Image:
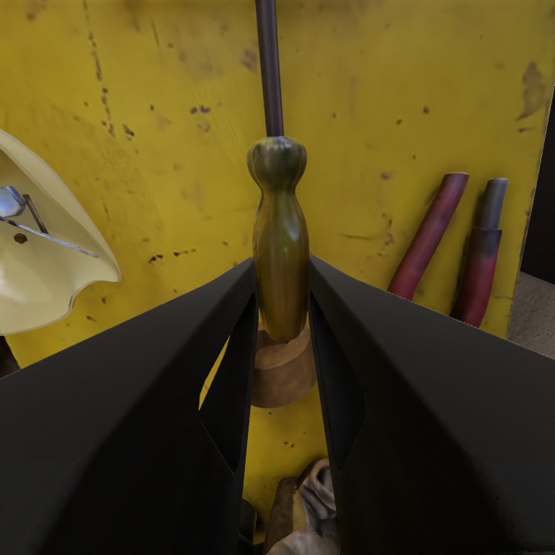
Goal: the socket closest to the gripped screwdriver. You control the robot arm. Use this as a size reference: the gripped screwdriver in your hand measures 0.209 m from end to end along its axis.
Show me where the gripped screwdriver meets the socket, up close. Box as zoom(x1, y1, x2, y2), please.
zoom(170, 170, 440, 440)
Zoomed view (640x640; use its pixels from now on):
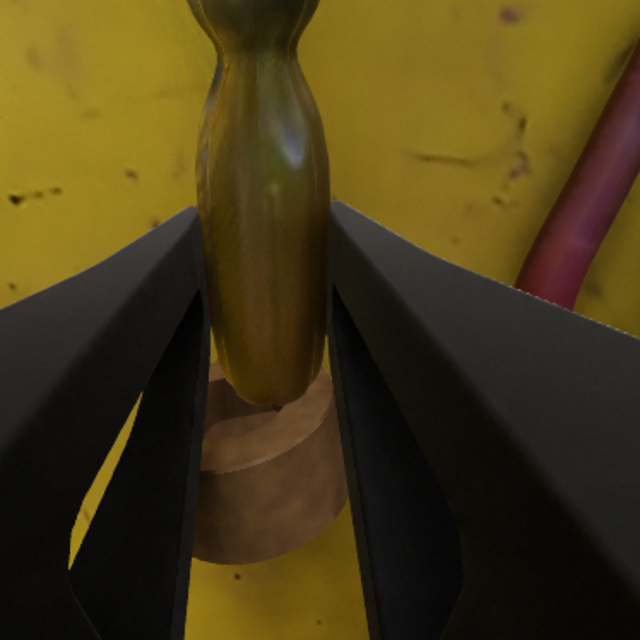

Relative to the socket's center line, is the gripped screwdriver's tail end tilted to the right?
yes

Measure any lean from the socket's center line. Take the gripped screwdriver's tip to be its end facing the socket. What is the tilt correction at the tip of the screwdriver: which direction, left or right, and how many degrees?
Right, 7.6°

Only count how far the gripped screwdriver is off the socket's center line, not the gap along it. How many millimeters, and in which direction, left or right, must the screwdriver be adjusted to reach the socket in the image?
8.0 mm, left

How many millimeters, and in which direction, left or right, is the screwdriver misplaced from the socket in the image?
8.0 mm, right

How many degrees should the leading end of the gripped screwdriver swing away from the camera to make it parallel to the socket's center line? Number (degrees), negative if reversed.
-11.3

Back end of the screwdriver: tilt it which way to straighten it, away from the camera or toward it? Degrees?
Away from the camera, 11.3°

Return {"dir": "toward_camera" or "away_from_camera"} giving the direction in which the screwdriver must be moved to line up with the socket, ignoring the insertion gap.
{"dir": "away_from_camera"}

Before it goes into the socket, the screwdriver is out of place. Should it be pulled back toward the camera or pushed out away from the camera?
Pushed out

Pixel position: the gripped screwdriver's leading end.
(273, 386)

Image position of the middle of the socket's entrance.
(233, 401)

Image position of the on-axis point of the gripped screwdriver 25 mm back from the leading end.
(264, 264)

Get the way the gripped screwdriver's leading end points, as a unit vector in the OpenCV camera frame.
[0.07, 0.90, 0.44]

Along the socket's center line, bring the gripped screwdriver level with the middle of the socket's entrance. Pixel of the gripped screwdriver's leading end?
(279, 413)
